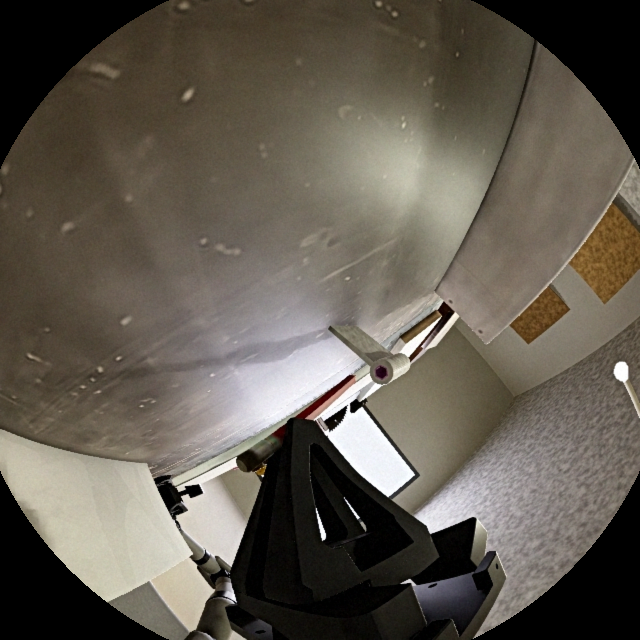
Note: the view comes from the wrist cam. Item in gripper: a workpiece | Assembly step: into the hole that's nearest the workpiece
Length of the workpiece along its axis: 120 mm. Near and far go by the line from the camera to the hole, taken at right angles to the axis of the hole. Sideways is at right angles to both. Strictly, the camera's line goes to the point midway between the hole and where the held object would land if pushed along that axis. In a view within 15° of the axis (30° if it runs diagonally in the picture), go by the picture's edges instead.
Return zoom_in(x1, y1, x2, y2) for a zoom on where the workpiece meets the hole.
zoom_in(300, 330, 400, 430)
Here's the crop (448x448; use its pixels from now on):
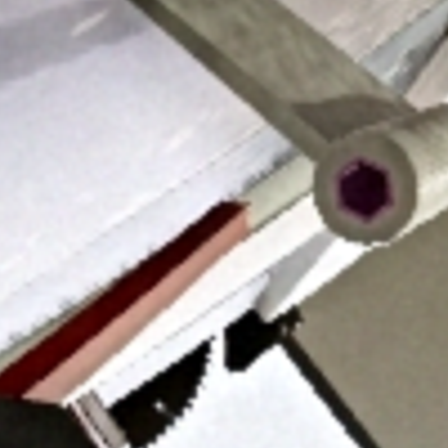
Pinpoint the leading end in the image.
(248, 203)
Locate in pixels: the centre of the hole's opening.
(363, 189)
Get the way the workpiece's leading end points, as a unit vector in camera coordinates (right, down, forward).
[0.47, -0.11, 0.87]
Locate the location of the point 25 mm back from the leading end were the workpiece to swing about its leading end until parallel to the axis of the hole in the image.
(171, 231)
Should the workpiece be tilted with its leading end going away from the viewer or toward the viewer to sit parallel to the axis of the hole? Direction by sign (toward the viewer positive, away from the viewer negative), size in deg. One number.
+4
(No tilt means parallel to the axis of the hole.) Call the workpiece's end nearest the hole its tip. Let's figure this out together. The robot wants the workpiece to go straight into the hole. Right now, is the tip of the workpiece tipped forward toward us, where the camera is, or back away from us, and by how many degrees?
Back away from us, 4 degrees.
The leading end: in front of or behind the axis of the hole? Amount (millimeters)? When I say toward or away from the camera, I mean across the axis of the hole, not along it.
12 mm behind
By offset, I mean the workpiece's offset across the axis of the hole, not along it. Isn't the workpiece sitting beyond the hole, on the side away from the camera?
Yes
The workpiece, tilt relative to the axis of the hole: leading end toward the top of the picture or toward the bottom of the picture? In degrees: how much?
10 degrees up
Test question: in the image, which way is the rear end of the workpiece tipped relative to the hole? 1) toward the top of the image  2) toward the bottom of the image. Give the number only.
2
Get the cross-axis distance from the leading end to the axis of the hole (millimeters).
13
